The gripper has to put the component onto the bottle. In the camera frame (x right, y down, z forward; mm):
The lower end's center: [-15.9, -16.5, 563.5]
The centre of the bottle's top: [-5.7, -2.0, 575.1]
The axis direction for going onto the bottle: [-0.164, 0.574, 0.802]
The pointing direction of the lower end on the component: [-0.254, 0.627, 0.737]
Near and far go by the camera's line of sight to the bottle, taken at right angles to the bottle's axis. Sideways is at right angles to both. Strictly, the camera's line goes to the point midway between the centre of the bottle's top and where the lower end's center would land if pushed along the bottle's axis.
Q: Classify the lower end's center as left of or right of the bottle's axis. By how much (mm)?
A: 14 mm left
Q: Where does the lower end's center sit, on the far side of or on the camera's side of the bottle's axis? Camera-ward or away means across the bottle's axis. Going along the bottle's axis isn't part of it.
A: Far side
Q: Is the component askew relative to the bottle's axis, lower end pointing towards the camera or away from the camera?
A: Towards
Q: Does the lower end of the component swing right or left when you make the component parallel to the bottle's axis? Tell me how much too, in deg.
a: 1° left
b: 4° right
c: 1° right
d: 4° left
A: b
